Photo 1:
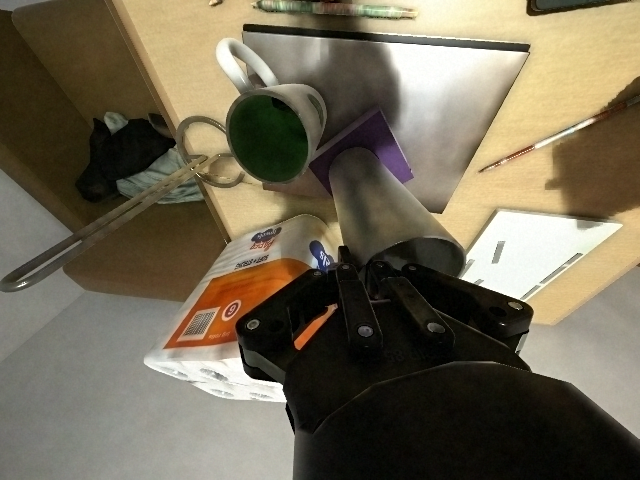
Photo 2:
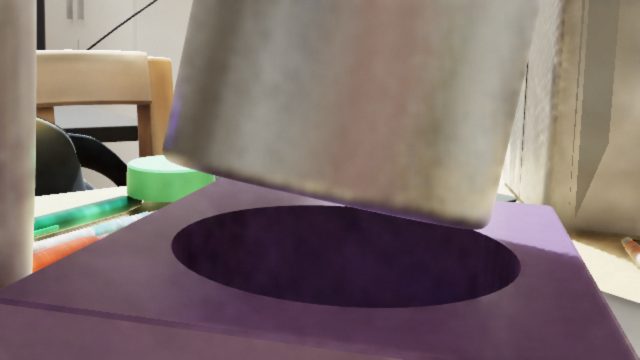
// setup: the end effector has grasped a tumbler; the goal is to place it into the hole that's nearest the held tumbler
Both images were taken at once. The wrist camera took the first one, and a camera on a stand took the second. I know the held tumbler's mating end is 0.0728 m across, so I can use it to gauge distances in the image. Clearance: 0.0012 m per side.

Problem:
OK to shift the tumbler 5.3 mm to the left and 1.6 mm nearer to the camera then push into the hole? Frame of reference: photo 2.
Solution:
Not yet. That move goes the wrong way. Swing the tumbler's back end 9° to the left and 11° nearer to the camera, pivoting on its leading end. Shift the tumbler 5.3 mm to the right and 1.6 mm nearer to the camera. Then push it straight in.
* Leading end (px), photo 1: [353, 173]
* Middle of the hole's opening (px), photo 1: [355, 173]
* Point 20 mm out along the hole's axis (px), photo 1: [355, 179]
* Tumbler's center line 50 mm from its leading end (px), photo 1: [361, 189]
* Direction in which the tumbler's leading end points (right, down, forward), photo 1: [-0.08, -0.64, 0.76]
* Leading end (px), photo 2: [323, 195]
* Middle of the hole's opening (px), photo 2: [344, 244]
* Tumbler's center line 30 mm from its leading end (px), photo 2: [352, 62]
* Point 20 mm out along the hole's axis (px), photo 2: [350, 155]
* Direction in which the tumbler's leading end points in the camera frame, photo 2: [-0.21, 0.98, 0.01]
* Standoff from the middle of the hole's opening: 10.5 mm
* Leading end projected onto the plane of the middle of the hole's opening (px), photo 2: [321, 241]
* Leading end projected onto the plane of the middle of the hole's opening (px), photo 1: [354, 170]
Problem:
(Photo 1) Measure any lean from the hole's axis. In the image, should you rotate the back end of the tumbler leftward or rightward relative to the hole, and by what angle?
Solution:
Leftward, 14°
